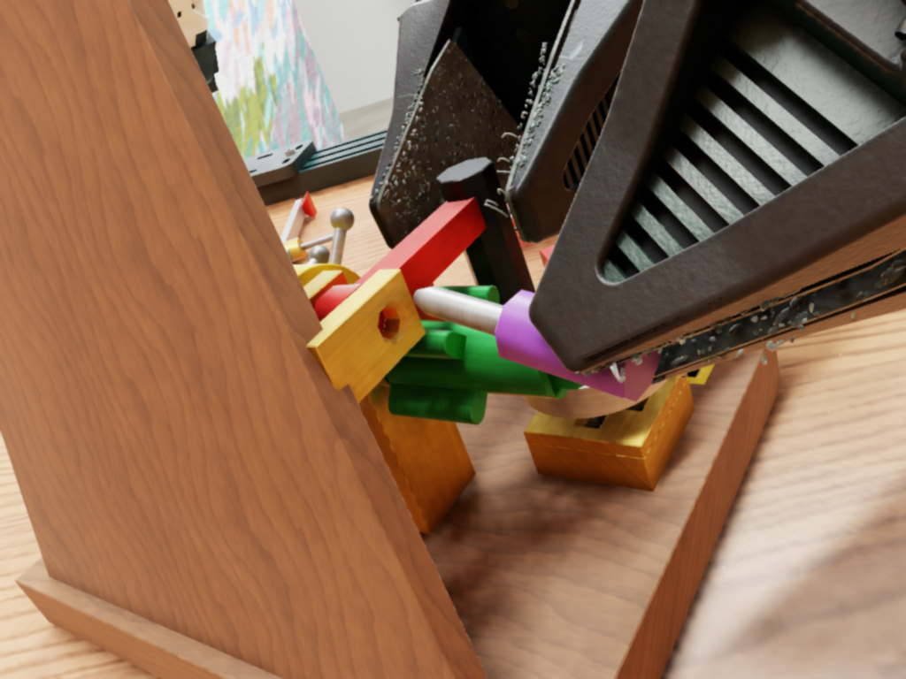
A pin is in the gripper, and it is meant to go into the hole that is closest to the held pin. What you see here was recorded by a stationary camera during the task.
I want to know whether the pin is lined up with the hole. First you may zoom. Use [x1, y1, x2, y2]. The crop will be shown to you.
[340, 200, 530, 390]
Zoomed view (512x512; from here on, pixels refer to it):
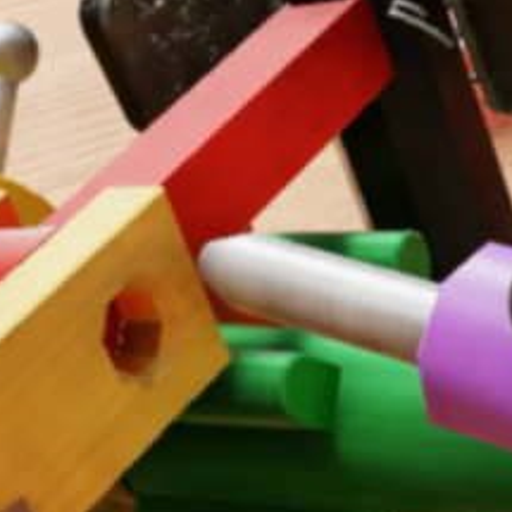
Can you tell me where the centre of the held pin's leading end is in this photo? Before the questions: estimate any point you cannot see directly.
(208, 259)
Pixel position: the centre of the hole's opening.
(142, 330)
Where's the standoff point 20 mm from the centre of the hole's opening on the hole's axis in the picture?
(360, 337)
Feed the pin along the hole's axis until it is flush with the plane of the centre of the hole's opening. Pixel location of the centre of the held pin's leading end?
(181, 259)
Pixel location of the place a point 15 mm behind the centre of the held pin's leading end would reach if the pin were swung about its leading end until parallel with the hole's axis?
(370, 260)
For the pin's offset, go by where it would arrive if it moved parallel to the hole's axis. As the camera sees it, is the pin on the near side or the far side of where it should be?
the far side
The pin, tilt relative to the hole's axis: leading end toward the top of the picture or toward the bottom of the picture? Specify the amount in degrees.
13° up
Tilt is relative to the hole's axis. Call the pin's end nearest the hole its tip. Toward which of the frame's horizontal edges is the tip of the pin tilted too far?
Toward the top edge
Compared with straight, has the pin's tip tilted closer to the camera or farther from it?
Farther from the camera.
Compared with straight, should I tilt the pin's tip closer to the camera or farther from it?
Closer to the camera.
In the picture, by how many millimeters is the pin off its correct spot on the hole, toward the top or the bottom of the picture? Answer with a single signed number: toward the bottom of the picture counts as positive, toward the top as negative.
-5.4 mm
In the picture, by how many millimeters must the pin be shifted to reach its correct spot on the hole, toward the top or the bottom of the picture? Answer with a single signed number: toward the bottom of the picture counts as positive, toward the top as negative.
+5.4 mm
